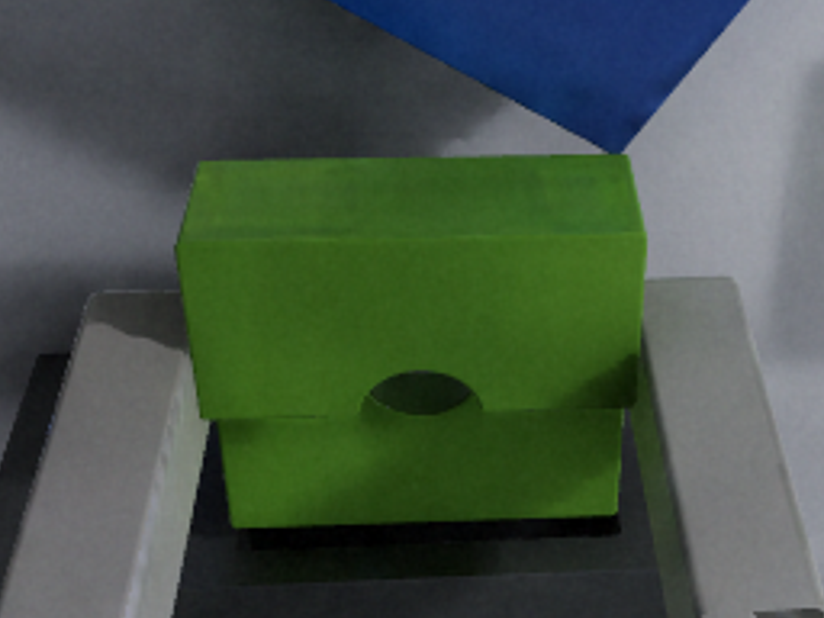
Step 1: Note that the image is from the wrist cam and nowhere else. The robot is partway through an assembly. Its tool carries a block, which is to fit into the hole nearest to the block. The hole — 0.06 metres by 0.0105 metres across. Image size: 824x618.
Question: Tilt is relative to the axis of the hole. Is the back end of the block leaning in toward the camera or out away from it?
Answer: away
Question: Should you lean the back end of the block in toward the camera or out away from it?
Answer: toward
